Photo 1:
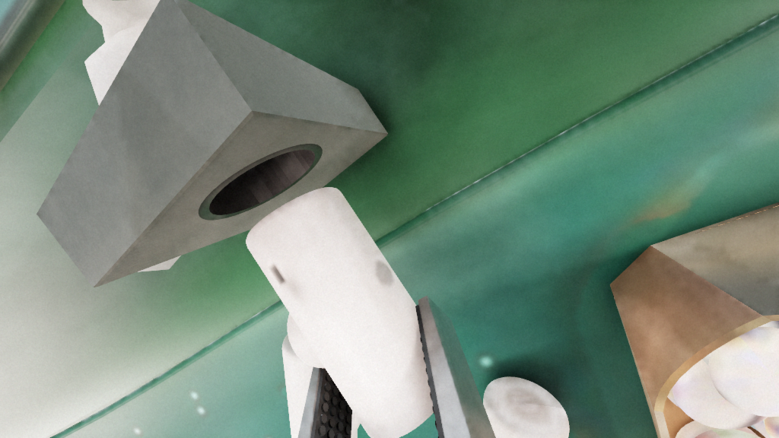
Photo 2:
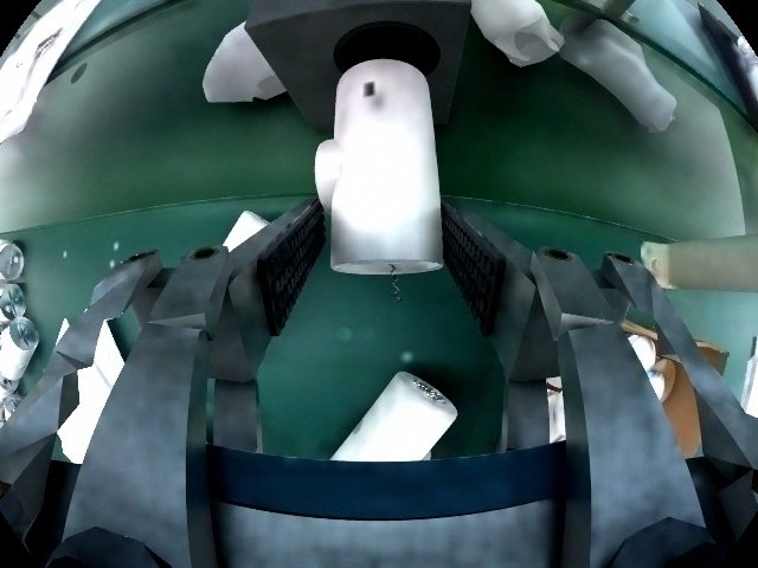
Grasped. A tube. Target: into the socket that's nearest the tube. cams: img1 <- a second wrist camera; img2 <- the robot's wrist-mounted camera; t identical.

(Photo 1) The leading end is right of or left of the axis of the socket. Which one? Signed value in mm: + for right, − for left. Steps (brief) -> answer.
Leading end at (293, 213), socket at (267, 183)
Gap along the axis ≈ 14.8 mm
Pushed straight in, it lands at (273, 185)
Its miss has a component of 4.1 px right
Scale that way ≈ 2.46 px/mm
Offset = 4.1 / 2.46 = 1.7 mm
Answer: +1.7
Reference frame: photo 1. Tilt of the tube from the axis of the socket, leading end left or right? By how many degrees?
Right, 2°
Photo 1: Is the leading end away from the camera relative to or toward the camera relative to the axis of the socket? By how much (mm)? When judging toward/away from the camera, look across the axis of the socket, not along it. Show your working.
Photo 1: leading end at (293, 213), socket at (267, 183)
Photo 2: leading end at (382, 86), socket at (386, 57)
Let g be the gap along the axis, d the offset away from photo 1's camera, and s the offset to the right in photo 1
s ≈ 1.7 mm
In photo 1 it looks 16.2 mm out along the axis: 0.96 g + 0.28 d = 16.2
In photo 2 it looks -2.5 mm across the axis (right is positive): -0.56 d + 0.83 s = -2.5
Solving: g = 14.8 mm, d = 7.0 mm
Answer: Away, 7.0 mm
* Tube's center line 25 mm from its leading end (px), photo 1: (324, 260)
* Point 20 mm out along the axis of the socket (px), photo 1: (295, 223)
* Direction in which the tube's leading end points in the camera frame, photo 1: [-0.56, -0.83, 0.03]
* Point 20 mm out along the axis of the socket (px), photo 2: (387, 87)
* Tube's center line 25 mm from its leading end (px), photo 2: (383, 125)
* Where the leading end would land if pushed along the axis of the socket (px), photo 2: (382, 65)
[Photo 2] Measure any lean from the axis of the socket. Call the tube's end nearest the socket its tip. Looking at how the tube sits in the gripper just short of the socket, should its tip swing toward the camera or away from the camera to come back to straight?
Its tip should swing 5° toward the camera.
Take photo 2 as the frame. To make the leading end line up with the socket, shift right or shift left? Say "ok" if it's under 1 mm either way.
Right
